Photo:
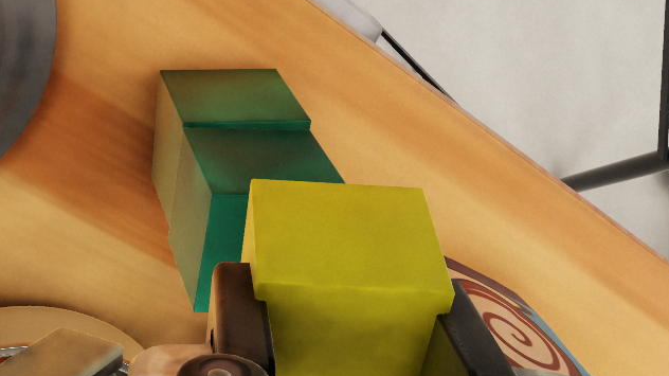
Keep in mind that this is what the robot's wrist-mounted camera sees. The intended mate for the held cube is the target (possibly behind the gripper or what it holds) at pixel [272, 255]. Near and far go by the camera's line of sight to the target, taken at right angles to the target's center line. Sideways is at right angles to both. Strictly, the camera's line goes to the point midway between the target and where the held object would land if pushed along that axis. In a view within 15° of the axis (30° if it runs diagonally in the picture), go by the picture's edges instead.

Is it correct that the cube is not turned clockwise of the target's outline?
Yes

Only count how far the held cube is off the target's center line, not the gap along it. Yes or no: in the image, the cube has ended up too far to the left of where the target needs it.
No

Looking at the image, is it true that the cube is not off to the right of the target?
No

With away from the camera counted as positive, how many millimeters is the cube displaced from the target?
-13.9 mm

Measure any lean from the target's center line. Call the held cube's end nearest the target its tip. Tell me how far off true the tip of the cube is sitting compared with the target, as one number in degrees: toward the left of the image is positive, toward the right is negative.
-12°
